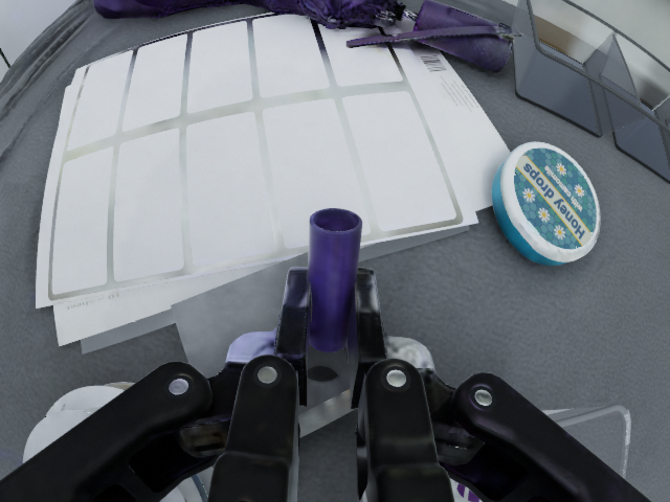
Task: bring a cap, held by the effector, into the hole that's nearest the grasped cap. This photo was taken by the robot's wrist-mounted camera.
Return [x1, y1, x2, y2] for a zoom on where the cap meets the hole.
[200, 190, 460, 450]
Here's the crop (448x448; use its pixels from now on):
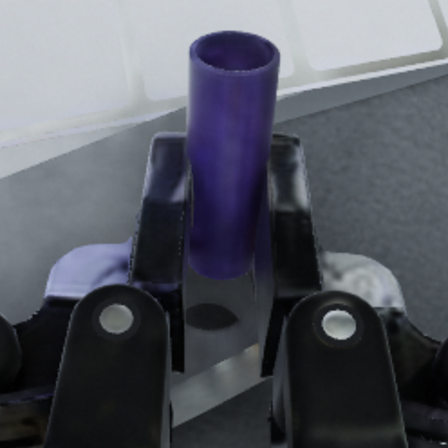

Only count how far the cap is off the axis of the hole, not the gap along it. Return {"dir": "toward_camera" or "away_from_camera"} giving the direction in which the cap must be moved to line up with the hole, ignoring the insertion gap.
{"dir": "toward_camera"}

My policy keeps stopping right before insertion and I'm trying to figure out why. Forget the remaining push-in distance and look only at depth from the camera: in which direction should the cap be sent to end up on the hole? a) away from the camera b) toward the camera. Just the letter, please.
b

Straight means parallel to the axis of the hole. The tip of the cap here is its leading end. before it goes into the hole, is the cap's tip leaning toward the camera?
yes

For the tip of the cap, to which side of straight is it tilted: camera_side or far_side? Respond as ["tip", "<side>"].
["tip", "camera_side"]

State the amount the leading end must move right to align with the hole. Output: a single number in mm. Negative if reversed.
-1.8

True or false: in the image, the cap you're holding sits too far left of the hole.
False
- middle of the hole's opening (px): [209, 290]
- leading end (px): [221, 252]
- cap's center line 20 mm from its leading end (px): [226, 176]
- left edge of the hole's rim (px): [166, 287]
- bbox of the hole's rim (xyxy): [166, 252, 253, 330]
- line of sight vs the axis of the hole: 24°
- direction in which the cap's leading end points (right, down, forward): [-0.06, 0.83, 0.55]
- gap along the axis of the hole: 3.1 mm
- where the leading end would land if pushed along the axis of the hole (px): [220, 259]
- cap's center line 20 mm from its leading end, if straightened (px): [225, 198]
